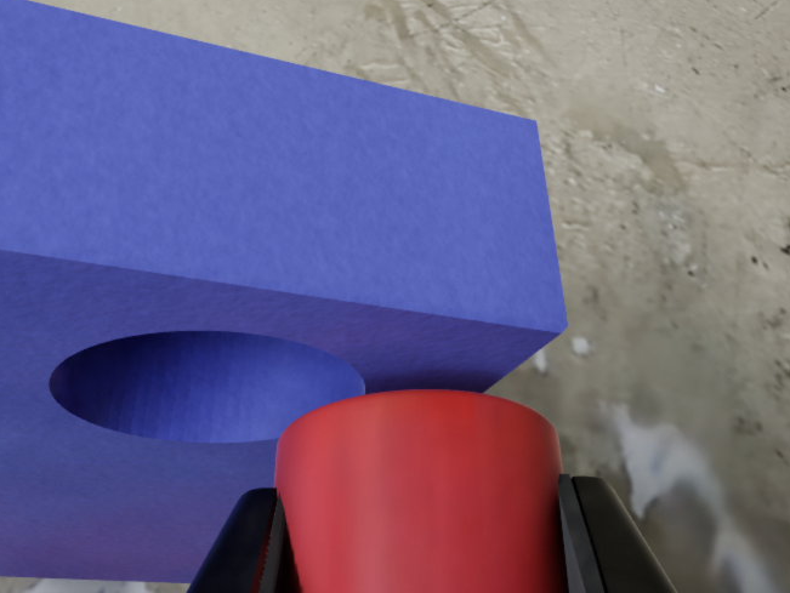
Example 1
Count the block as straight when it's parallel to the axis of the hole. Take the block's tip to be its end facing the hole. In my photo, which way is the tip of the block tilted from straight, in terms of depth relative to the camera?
Away from the camera
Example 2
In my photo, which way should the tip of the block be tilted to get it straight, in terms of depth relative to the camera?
Toward the camera
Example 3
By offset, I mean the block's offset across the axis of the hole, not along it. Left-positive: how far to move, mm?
22 mm
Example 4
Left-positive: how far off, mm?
-22 mm
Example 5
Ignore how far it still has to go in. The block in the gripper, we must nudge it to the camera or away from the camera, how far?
To the camera, 3 mm.
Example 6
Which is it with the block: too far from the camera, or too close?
Too far from the camera, 3 mm.
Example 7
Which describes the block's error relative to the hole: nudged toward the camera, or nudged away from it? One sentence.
It's nudged away from the camera.
